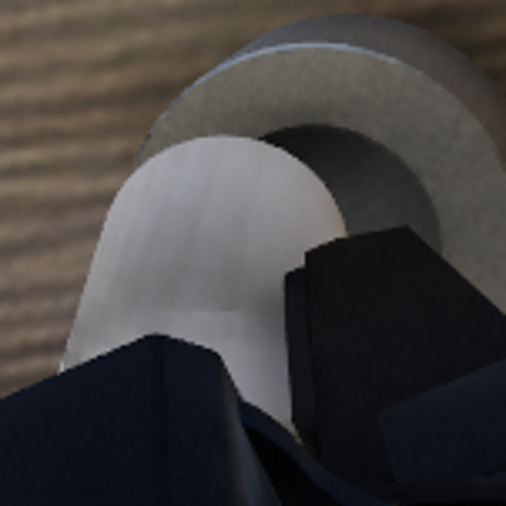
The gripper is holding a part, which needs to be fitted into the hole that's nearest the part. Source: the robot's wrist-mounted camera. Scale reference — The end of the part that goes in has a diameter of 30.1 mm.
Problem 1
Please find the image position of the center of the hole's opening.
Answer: x=317, y=246

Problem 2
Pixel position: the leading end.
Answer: x=224, y=257

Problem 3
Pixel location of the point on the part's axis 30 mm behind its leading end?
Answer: x=219, y=334

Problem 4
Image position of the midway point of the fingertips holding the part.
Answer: x=197, y=423

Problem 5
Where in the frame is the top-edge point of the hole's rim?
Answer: x=318, y=124

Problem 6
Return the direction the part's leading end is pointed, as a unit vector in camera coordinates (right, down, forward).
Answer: [0.01, -0.23, 0.97]

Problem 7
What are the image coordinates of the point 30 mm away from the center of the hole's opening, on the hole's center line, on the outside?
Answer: x=274, y=310

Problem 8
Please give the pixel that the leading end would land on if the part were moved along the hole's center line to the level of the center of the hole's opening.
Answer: x=251, y=225

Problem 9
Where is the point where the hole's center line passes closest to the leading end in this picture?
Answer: x=294, y=280

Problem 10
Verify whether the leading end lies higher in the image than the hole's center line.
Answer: yes

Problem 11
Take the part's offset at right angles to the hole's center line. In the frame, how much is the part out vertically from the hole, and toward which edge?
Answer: 2.4 mm, toward the top edge

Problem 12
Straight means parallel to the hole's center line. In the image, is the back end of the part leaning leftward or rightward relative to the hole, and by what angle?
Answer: Rightward, 11.2°

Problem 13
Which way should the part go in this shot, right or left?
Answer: It should go right.

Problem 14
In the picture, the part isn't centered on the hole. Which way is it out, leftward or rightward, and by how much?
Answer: Leftward, 8.6 mm
